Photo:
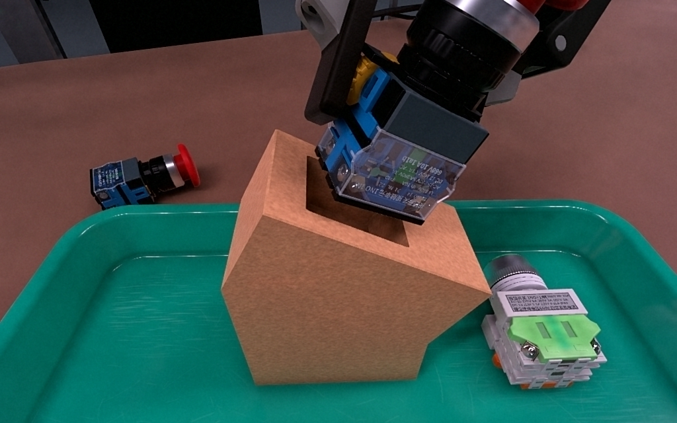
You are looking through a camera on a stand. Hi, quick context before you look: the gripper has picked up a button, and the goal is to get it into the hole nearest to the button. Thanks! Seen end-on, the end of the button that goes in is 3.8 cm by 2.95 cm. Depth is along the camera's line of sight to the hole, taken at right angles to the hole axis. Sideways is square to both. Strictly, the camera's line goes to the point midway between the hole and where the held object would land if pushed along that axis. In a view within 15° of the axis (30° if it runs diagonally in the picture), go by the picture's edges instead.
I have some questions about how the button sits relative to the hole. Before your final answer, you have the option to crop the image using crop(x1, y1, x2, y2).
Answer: crop(190, 0, 560, 370)
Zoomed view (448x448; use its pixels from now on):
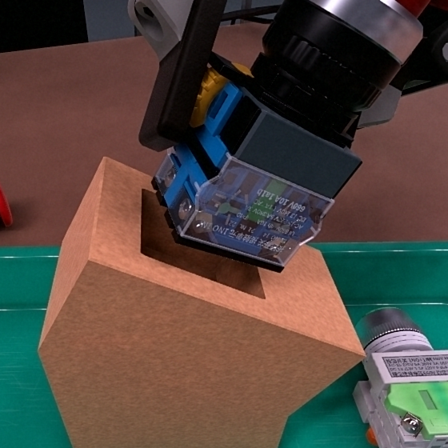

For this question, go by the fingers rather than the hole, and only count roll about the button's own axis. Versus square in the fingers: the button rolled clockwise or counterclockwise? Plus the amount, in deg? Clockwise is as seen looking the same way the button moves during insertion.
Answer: Counterclockwise, 8 degrees

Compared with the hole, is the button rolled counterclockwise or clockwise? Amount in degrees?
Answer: Counterclockwise, 10 degrees

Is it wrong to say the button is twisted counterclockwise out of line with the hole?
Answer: No

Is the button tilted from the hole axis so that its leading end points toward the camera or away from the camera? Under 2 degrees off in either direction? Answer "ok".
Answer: Toward

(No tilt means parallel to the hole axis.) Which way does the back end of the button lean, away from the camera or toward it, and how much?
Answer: Away from the camera, 6 degrees.

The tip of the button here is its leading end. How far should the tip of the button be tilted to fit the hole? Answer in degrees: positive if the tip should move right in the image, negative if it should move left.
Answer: -3°

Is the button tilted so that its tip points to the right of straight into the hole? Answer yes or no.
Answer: yes

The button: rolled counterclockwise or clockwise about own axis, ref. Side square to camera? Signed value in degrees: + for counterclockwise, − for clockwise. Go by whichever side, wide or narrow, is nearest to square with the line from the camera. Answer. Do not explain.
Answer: 35

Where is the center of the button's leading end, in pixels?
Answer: [214, 227]

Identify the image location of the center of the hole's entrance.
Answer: [201, 242]

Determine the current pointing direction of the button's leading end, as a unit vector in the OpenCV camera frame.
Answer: [-0.47, 0.74, 0.47]

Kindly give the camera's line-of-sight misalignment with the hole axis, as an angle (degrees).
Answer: 59 degrees

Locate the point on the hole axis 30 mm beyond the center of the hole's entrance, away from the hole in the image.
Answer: [262, 159]

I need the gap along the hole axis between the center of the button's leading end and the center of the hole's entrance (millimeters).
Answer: 6.2 mm

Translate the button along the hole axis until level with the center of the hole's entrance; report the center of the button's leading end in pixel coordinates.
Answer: [202, 242]

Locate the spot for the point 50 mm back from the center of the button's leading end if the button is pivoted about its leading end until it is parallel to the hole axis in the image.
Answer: [333, 66]

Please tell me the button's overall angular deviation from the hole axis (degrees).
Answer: 6 degrees
